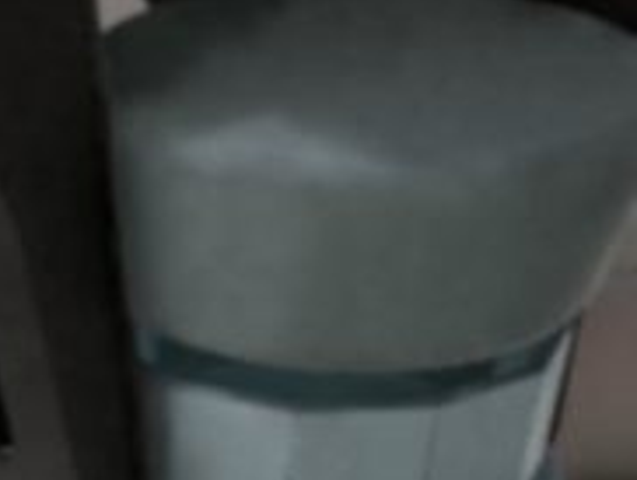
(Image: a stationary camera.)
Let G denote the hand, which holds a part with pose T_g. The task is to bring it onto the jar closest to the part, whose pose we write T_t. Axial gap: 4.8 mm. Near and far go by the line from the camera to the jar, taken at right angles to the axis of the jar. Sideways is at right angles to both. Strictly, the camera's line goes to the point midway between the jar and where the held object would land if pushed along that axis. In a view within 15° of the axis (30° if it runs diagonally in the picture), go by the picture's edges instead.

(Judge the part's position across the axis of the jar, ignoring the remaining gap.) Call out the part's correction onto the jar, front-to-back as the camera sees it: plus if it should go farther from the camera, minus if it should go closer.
-3.4 mm
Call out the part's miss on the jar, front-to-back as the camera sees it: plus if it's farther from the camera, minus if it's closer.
+3.4 mm
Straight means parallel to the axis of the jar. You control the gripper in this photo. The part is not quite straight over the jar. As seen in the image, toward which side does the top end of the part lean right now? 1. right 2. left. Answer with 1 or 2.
1
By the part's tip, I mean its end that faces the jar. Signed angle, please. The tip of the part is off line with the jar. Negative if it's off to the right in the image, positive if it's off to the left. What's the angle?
6°
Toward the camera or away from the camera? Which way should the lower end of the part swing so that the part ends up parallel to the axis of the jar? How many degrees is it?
Toward, 6 degrees
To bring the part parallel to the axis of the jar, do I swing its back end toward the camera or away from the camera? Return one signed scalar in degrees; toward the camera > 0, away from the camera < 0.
-6
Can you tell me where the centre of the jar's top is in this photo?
(315, 312)
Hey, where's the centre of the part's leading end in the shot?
(306, 244)
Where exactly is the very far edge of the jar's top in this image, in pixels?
(323, 236)
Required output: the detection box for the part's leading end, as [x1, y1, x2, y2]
[56, 145, 594, 380]
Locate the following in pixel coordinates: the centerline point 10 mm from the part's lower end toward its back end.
(332, 131)
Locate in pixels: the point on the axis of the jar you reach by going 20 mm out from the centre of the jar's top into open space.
(343, 71)
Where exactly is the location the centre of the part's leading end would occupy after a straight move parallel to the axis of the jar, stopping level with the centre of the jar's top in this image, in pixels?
(300, 295)
